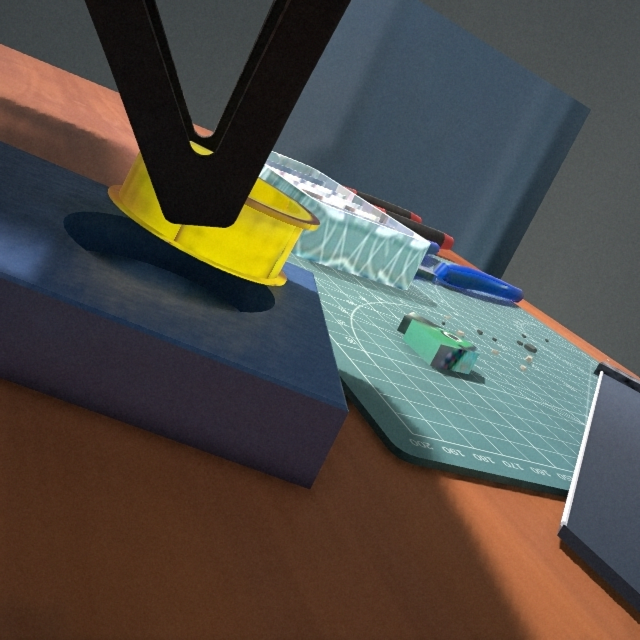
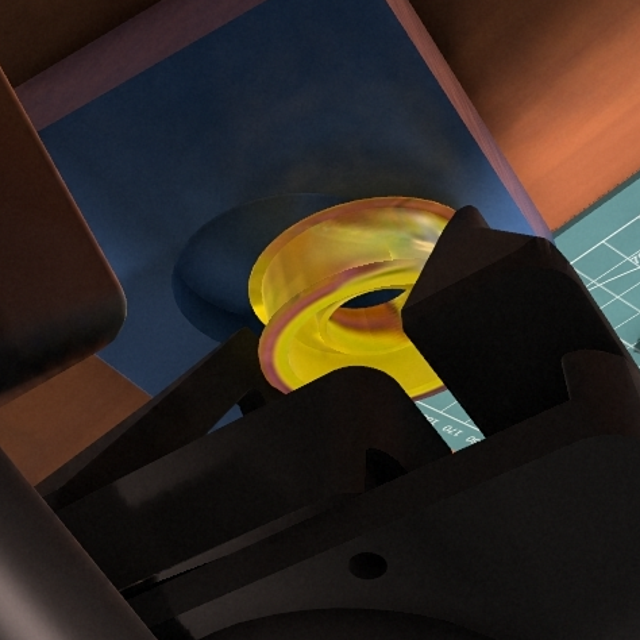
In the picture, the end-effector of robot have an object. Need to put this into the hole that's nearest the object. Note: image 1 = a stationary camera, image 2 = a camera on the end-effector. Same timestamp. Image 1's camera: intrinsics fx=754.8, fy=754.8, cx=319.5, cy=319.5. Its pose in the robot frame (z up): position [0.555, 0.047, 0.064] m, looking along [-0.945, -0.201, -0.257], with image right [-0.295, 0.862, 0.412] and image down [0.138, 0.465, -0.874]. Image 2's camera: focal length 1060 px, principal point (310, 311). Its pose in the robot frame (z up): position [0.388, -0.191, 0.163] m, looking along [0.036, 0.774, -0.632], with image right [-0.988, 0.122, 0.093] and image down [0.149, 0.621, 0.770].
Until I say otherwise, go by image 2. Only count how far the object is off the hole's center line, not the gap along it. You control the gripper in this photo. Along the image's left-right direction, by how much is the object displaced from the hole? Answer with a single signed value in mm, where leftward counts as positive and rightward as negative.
-15 mm

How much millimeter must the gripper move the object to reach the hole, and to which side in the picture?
15 mm to the left

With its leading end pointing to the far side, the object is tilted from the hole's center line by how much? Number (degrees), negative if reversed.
-4.0

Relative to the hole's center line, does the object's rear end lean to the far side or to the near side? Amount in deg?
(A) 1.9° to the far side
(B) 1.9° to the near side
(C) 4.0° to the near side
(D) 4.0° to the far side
D

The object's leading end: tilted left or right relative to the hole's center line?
Left

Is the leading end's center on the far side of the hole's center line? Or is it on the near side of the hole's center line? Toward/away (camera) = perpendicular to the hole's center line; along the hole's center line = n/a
Near side

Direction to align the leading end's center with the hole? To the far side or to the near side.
Far side
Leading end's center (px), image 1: (200, 235)
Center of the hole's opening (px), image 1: (173, 259)
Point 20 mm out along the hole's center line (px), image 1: (206, 179)
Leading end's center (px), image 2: (367, 277)
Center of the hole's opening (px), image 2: (294, 280)
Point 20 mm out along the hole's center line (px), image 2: (303, 356)
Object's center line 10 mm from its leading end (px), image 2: (376, 317)
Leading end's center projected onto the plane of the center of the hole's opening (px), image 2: (364, 261)
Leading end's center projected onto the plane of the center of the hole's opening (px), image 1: (193, 251)

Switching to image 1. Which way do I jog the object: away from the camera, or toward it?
toward
